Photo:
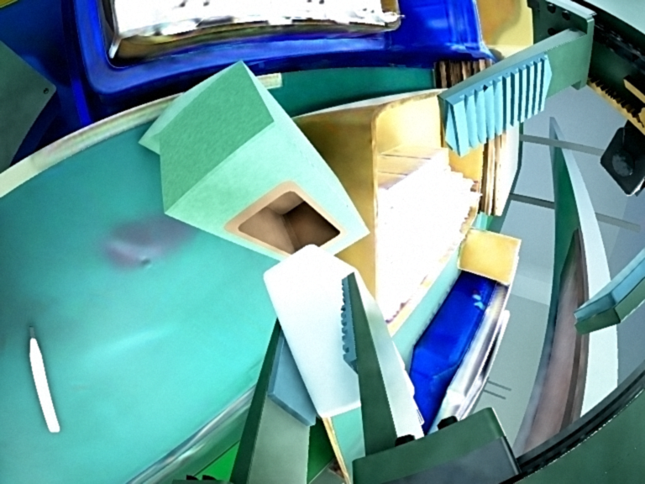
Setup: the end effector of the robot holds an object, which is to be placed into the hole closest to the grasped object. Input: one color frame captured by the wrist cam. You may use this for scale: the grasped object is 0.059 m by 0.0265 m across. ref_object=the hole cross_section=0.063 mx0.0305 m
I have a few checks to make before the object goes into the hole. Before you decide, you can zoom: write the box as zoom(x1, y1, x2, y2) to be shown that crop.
zoom(220, 130, 420, 330)
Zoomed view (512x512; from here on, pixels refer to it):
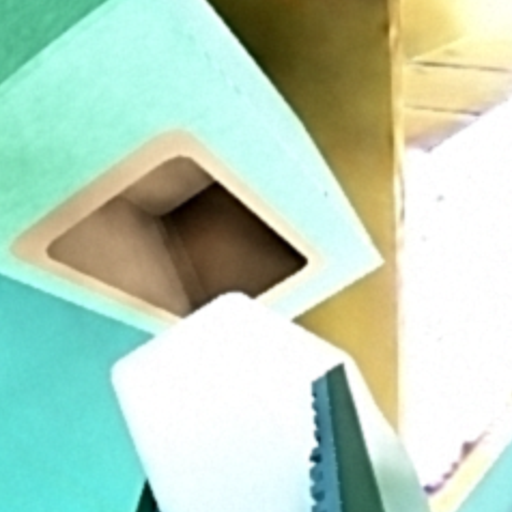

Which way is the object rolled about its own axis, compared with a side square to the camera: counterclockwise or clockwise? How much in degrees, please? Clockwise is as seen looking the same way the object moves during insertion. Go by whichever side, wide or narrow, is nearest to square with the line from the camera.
counterclockwise, 18.6 deg

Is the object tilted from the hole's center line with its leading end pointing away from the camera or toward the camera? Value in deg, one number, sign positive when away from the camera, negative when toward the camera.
0.7
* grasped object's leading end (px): (243, 356)
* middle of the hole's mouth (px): (195, 258)
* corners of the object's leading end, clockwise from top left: (103, 362), (230, 281), (346, 350), (252, 404)
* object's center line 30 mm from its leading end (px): (309, 500)
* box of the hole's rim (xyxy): [37, 149, 312, 329]
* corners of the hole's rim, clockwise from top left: (37, 252), (181, 149), (312, 263), (205, 329)
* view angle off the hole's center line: 61.5 deg
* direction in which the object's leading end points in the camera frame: [-0.39, -0.82, 0.42]
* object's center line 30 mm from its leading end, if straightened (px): (310, 500)
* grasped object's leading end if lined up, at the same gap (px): (238, 353)
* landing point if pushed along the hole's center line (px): (201, 263)
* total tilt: 0.8 deg
